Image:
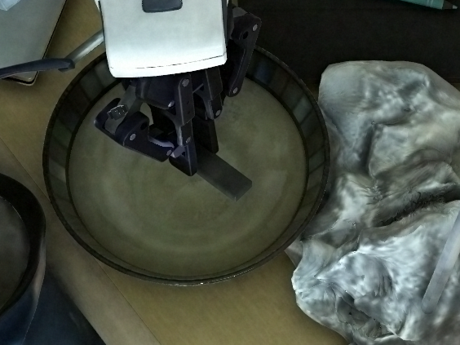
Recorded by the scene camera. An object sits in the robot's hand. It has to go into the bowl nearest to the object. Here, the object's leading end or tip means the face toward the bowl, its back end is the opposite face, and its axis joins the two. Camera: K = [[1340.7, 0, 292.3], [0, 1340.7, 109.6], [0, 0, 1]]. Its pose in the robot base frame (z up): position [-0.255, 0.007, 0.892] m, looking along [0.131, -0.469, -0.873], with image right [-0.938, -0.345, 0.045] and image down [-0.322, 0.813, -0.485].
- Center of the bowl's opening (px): x=187, y=150
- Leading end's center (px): x=205, y=165
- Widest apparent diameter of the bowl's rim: 278 px
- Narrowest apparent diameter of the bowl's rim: 246 px
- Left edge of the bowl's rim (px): x=46, y=156
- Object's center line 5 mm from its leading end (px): x=205, y=161
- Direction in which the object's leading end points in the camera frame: [-0.02, 0.58, 0.81]
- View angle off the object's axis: 33°
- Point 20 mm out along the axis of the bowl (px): x=186, y=136
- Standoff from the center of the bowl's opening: 8.3 mm
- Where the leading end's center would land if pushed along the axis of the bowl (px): x=205, y=171

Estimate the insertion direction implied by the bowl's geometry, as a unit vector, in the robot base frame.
[0.00, 0.00, -1.00]

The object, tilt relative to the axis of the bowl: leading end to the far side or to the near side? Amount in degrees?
Near side, 7°

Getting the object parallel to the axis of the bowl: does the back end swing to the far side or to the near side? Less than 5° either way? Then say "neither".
Near side

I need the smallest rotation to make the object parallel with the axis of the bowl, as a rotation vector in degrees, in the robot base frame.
[-6, -4, 0]

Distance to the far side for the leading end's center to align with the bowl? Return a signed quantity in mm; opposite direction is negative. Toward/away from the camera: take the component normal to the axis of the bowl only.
+17.0

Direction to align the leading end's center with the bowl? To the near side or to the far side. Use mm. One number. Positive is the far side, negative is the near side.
+17.0

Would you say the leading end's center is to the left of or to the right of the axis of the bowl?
Right

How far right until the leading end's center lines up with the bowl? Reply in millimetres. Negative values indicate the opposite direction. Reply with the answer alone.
-12.0

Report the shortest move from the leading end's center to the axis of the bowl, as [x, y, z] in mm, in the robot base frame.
[18.0, -10.6, 0.0]
